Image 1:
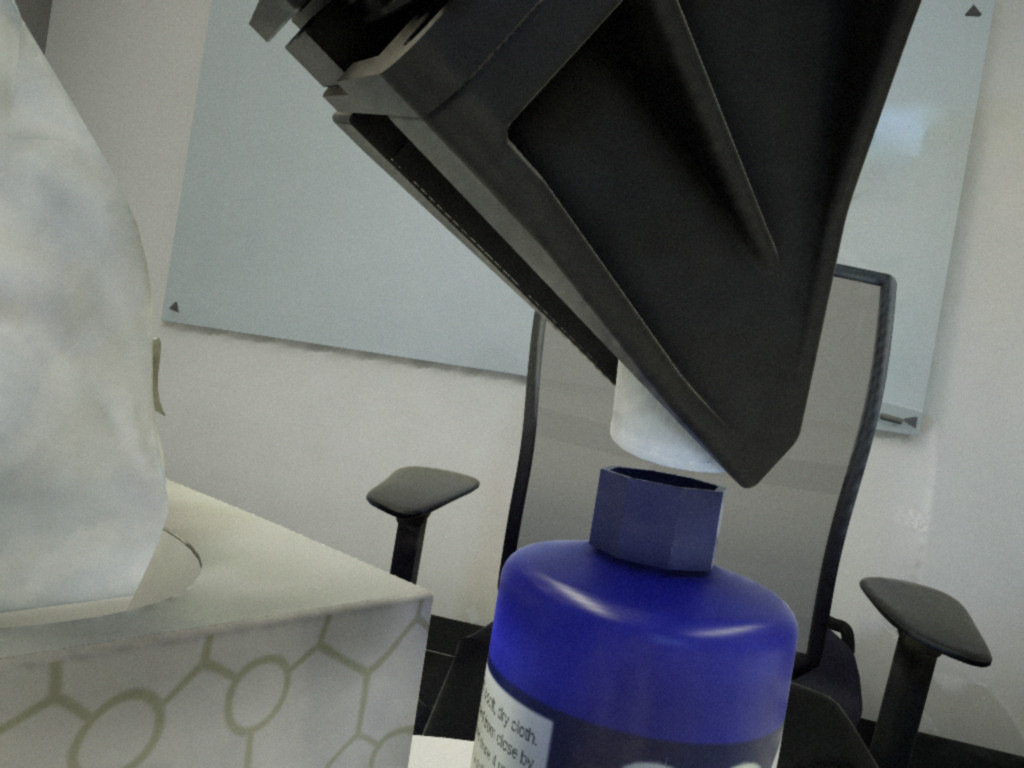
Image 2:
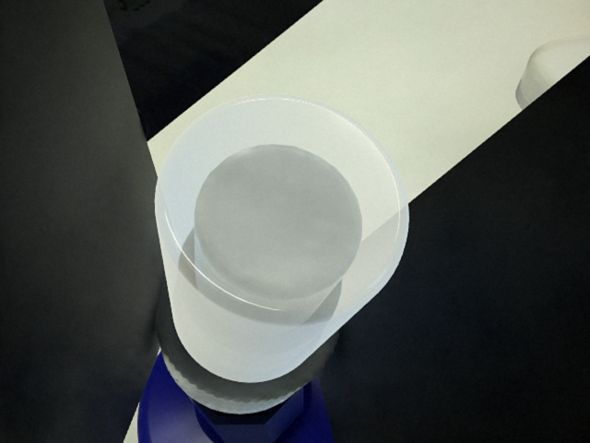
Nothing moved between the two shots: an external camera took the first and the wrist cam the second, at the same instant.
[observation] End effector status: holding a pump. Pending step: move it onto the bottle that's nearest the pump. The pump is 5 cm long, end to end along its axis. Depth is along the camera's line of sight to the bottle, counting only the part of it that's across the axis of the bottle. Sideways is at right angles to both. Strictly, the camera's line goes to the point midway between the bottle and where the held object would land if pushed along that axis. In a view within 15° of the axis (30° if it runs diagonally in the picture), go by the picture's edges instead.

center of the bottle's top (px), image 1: [663, 478]
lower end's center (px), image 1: [689, 440]
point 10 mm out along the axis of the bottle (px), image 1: [673, 420]
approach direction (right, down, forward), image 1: [-0.16, 0.99, 0.02]
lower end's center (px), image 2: [242, 328]
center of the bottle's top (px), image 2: [243, 364]
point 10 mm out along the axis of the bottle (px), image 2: [234, 341]
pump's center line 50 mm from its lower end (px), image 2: [288, 194]
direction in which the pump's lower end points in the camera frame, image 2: [-0.17, 0.41, 0.89]
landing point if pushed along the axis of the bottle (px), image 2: [247, 345]
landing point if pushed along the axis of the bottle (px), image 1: [683, 480]

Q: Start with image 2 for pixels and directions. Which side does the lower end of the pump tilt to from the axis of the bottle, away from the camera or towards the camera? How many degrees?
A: away, 16°

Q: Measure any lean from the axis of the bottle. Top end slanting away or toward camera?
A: toward

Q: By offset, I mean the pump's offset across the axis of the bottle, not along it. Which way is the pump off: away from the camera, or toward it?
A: away

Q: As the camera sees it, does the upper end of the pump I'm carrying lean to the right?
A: Yes

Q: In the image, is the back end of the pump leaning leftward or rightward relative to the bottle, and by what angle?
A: Rightward, 8°
